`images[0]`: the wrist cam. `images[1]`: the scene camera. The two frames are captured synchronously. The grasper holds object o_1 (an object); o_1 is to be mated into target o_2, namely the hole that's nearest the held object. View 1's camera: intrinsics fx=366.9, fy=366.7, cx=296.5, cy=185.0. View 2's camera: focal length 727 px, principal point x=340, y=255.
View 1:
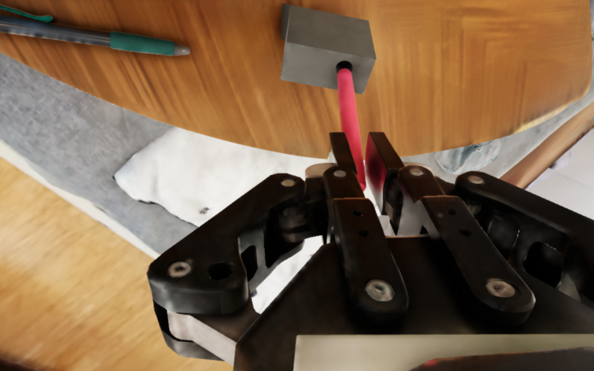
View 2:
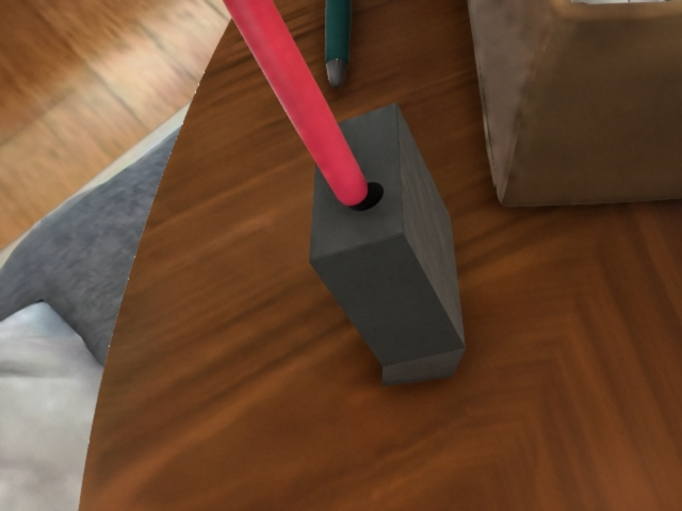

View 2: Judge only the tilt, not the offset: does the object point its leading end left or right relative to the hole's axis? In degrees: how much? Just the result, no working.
Left, 1°
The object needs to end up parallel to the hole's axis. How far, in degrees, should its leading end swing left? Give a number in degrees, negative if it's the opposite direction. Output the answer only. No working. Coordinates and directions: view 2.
-1
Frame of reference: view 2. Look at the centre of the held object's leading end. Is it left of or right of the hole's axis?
Left
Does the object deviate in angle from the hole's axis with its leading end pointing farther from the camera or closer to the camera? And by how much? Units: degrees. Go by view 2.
0°
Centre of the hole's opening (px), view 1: x=344, y=68
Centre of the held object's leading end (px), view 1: x=344, y=73
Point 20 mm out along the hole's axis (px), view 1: x=345, y=86
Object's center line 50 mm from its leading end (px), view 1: x=349, y=122
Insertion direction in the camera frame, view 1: [0.04, -0.74, 0.67]
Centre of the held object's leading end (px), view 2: x=355, y=197
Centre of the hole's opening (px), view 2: x=365, y=196
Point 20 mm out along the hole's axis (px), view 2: x=334, y=142
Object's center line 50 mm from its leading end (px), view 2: x=270, y=42
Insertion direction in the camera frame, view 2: [0.41, 0.62, 0.67]
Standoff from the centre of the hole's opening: 1 mm
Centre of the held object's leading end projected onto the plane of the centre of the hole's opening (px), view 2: x=357, y=200
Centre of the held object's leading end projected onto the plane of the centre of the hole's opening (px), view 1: x=344, y=71
